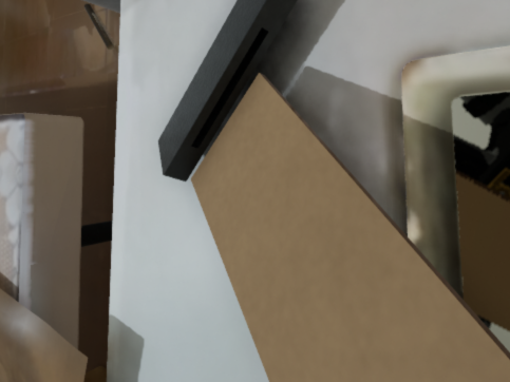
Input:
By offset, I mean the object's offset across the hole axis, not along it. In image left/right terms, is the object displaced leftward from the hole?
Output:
Yes
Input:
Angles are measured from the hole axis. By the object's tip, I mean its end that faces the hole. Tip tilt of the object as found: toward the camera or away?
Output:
As found, the tip is tilted 5° toward the camera.
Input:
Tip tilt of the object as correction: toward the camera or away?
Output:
As correction, the tip should be tilted 5° away from the camera.
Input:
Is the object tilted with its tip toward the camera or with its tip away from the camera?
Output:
It's tilted 5° with its tip toward the camera.
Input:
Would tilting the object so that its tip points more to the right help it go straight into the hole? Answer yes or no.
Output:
yes
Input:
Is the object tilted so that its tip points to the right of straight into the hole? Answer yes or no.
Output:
no
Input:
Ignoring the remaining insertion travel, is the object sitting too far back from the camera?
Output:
Yes.
